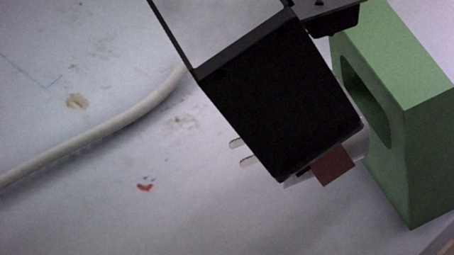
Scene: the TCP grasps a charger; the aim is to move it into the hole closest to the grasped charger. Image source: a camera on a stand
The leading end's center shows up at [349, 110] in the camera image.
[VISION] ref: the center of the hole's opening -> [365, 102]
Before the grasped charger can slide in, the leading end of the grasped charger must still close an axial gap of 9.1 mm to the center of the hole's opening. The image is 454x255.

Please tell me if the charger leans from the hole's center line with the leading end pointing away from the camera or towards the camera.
Away

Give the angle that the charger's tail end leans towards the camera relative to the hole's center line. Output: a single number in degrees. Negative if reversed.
4

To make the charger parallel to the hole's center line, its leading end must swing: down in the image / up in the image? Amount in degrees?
4° up

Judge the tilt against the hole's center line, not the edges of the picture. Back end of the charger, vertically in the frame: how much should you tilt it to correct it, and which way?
4°, down

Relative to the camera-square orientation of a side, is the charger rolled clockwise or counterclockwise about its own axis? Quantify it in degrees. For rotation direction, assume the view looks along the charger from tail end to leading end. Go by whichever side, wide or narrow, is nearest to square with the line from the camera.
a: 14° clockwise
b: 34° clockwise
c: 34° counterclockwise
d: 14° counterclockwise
c

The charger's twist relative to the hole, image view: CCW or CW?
CW
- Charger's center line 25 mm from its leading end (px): [305, 128]
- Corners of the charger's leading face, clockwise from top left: [328, 61], [373, 127], [370, 159], [327, 95]
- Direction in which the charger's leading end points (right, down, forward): [0.91, -0.36, 0.22]
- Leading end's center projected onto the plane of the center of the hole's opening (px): [365, 102]
